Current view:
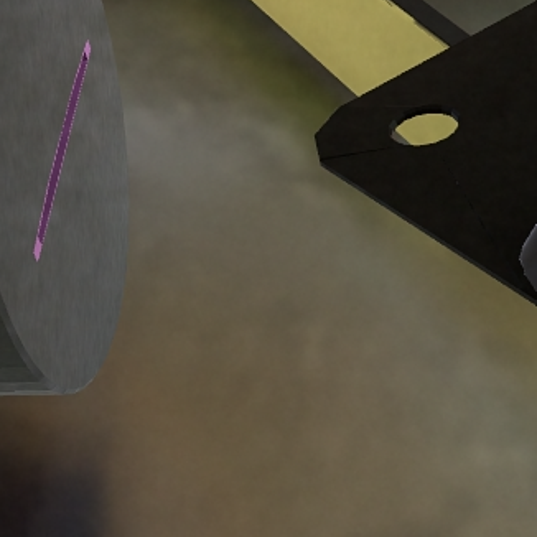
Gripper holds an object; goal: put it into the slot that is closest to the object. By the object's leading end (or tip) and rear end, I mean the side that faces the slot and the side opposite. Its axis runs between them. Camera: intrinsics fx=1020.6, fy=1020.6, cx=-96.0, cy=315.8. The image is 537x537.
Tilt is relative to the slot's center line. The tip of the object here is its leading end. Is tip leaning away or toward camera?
away
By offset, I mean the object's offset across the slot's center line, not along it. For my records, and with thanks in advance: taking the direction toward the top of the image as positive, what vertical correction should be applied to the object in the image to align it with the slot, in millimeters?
+4 mm
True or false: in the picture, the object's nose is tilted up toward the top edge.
True
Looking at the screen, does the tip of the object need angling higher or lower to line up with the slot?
Lower
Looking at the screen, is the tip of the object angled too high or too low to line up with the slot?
Too high
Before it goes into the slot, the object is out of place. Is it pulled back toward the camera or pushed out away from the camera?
Pulled back
